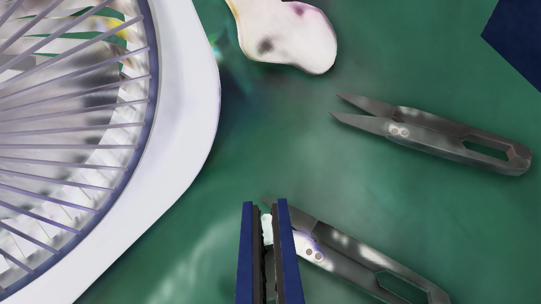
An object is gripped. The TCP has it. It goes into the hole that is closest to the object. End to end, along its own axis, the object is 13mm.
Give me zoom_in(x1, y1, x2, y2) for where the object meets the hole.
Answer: zoom_in(230, 200, 330, 300)
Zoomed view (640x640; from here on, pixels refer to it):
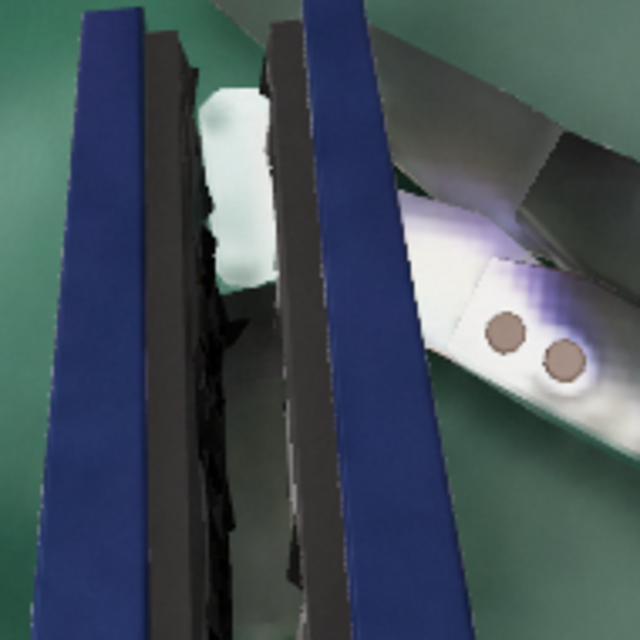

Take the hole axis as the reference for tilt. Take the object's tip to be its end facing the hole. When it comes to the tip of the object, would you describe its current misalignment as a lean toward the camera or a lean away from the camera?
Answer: Toward

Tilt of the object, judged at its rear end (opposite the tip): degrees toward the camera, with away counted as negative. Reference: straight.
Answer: -13°

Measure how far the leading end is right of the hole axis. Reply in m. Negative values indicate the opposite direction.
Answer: +0.004

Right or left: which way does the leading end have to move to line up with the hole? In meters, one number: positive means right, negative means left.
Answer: -0.004

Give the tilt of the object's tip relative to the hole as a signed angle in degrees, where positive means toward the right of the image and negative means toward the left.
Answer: -7°

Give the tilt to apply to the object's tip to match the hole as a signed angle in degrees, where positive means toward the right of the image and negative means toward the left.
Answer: +7°

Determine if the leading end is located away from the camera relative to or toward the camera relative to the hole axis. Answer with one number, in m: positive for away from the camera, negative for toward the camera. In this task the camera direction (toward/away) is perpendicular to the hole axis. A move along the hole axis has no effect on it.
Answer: -0.003

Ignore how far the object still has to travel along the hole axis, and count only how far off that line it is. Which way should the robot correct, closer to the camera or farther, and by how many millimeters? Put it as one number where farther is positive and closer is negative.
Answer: +3 mm
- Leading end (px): [257, 279]
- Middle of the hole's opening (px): [207, 344]
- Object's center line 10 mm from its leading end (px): [242, 137]
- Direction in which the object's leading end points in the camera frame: [0.09, 0.96, 0.27]
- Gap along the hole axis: 0.007 m
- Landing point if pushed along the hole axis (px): [276, 357]
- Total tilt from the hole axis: 15°
